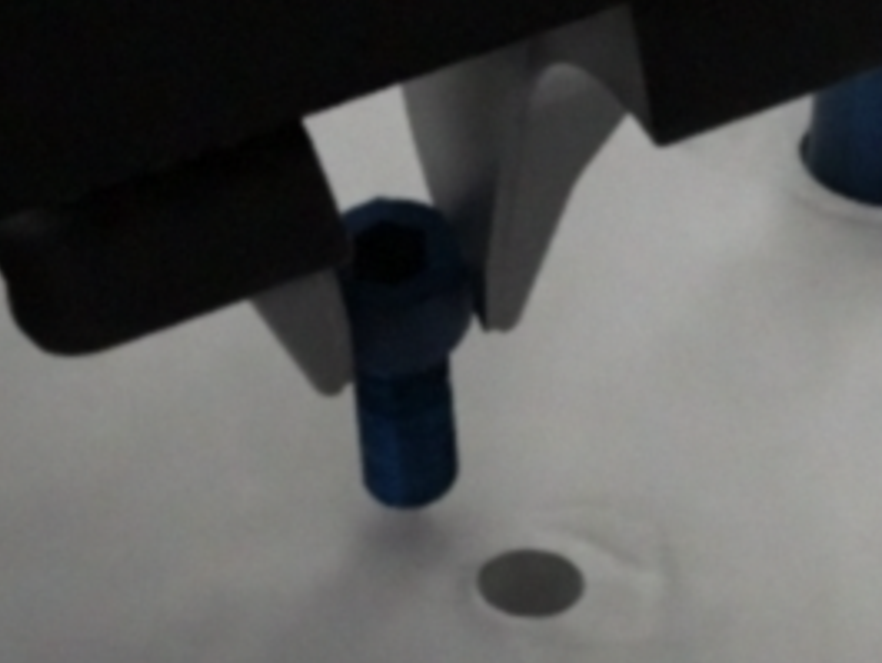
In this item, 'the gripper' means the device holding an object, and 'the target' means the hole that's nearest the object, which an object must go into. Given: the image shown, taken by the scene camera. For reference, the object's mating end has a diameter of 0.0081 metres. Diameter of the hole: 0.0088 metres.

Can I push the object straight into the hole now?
No. Swing the object's upper end 5° right and 12° to the far side, pivoting on its lower end. Move the object 11 mm right and 8 mm to the near side. Then push it straight in.
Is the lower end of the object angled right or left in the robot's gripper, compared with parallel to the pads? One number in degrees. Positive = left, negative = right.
6
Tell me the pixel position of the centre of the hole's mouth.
[530, 582]
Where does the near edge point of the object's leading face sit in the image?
[410, 513]
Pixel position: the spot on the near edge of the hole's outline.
[529, 616]
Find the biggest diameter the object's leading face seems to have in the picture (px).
97
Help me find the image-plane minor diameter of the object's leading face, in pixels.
74
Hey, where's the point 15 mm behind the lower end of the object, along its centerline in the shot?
[399, 359]
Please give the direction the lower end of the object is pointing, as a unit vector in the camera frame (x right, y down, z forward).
[0.00, 0.71, 0.70]
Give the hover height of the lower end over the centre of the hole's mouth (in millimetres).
5
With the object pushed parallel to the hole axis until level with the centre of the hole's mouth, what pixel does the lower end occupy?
[409, 519]
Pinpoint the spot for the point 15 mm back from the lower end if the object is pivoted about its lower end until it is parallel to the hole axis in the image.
[418, 333]
